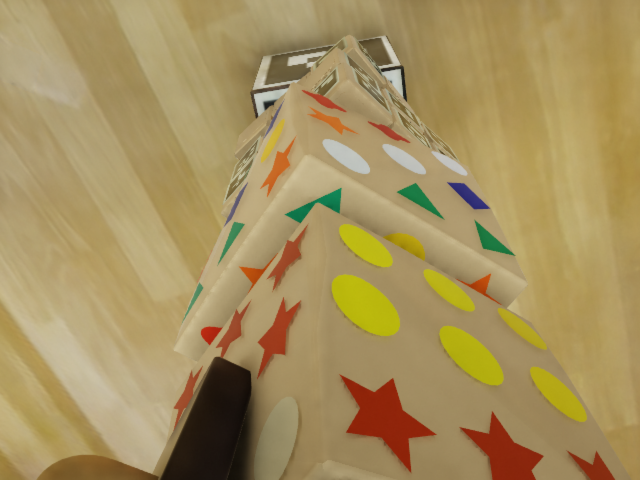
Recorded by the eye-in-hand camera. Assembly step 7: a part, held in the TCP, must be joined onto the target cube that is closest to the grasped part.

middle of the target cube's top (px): (345, 322)
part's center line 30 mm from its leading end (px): (371, 474)
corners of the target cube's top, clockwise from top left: (303, 152), (532, 288), (377, 449), (170, 354)
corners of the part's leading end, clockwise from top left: (315, 196), (534, 318), (378, 469), (174, 389)
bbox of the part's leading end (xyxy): [174, 196, 534, 469]
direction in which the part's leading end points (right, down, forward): [-0.07, -0.53, 0.85]
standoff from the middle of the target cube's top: 5 mm
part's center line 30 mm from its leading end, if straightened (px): (361, 468)
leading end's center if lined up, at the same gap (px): (346, 335)
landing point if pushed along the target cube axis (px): (350, 340)
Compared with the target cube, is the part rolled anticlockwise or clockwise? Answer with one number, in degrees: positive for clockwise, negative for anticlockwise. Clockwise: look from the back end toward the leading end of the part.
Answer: 1
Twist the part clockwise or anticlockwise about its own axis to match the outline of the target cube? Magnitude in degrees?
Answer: anticlockwise, 1 deg
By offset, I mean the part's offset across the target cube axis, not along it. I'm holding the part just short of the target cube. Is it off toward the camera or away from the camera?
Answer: It's off away from the camera.
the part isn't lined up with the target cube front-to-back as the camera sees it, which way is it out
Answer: back, away from the camera
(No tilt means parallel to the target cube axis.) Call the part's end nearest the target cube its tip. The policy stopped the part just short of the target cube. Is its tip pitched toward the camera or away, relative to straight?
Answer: Its tip is pitched toward the camera.
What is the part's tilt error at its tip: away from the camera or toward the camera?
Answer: The tip is off by 3° toward the camera.
